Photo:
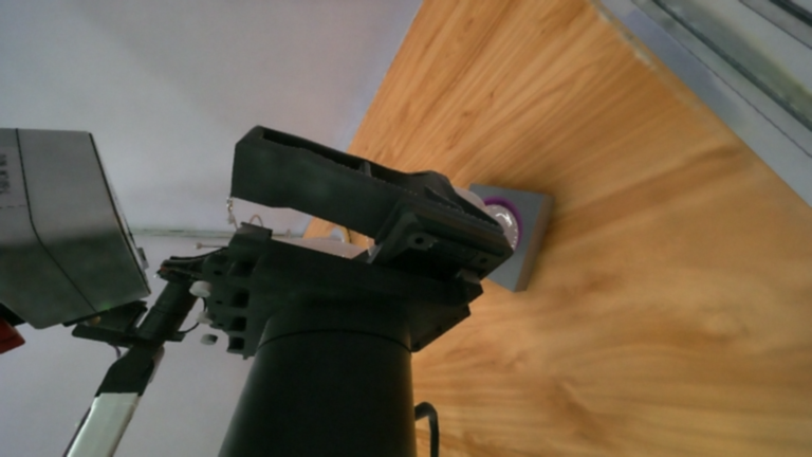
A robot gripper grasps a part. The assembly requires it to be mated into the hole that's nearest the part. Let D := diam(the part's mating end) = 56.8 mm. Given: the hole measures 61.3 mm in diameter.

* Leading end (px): (491, 235)
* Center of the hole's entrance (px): (490, 229)
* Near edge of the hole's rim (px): (519, 231)
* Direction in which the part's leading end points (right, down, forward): [0.84, 0.11, 0.54]
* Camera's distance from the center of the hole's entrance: 26.0 cm
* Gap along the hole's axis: 1.52 cm
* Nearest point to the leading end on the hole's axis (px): (481, 228)

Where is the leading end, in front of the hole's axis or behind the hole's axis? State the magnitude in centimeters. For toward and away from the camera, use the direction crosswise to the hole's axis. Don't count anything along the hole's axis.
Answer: 1.23 cm in front

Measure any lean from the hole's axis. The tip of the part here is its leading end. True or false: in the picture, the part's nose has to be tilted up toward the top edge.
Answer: True

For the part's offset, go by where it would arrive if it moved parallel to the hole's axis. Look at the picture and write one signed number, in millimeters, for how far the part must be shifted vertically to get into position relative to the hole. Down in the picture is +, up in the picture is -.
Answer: -5.8 mm

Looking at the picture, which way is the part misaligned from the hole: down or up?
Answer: Down
